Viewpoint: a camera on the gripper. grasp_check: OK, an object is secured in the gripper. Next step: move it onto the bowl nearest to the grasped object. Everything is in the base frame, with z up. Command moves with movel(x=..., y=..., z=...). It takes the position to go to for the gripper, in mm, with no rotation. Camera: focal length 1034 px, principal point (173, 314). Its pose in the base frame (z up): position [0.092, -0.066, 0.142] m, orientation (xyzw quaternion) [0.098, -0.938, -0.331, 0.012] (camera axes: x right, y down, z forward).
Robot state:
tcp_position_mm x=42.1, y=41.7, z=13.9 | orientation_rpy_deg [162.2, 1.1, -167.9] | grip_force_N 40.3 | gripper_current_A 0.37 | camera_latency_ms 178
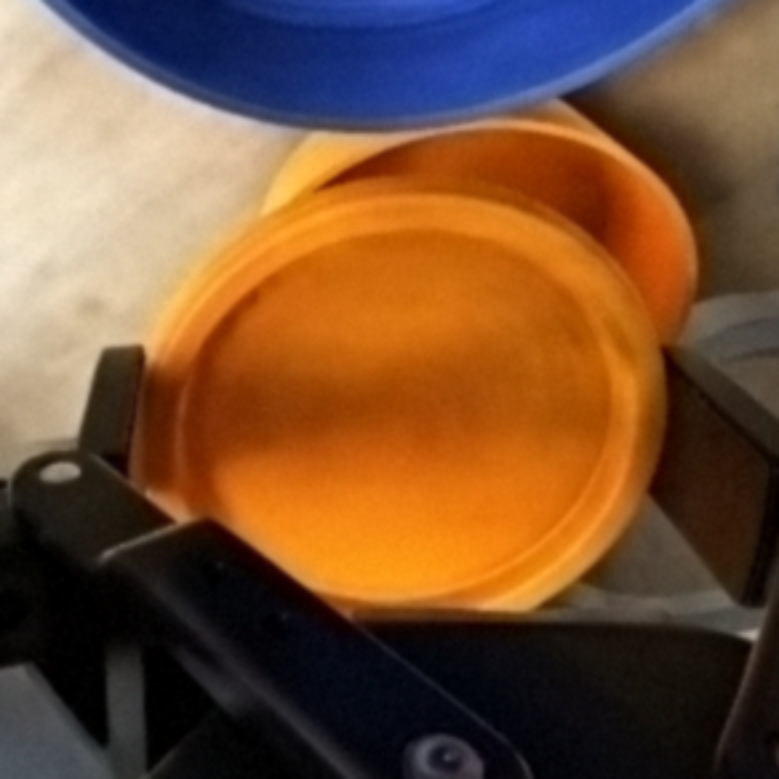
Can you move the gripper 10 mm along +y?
movel(x=42.1, y=51.7, z=13.9)
